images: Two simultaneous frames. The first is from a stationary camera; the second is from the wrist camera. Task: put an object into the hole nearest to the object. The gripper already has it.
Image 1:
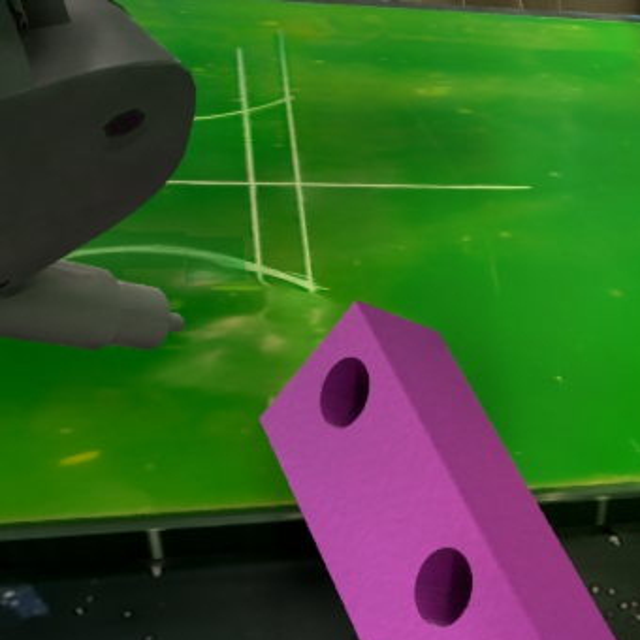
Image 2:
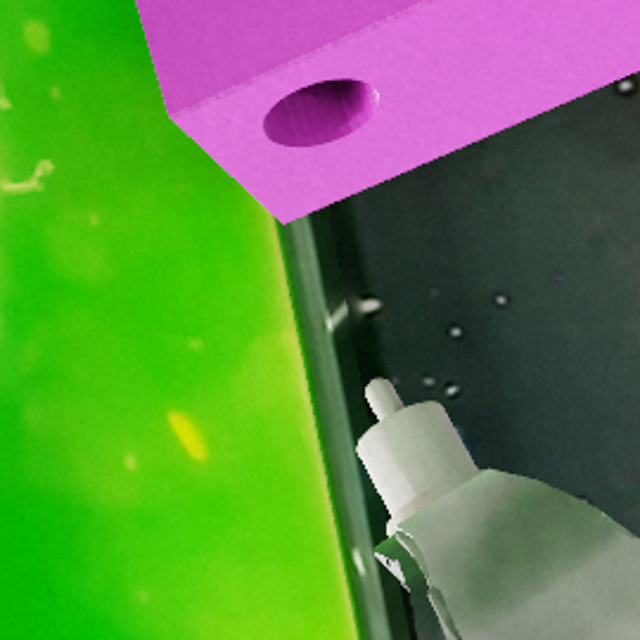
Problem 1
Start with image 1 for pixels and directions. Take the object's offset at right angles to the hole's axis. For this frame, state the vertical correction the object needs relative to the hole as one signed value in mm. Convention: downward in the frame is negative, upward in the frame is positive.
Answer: -2.7 mm
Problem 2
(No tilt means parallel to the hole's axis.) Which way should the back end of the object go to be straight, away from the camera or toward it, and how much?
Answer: Away from the camera, 7 degrees.
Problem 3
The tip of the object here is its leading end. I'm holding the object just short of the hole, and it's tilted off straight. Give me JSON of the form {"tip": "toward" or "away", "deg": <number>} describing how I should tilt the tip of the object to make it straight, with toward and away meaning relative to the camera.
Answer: {"tip": "toward", "deg": 7}
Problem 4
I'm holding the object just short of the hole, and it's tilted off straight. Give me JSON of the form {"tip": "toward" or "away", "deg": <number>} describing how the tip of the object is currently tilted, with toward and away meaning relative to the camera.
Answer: {"tip": "away", "deg": 7}
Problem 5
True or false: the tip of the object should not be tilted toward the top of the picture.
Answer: True
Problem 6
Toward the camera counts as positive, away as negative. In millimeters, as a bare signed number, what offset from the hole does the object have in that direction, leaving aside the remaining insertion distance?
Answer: -1.9
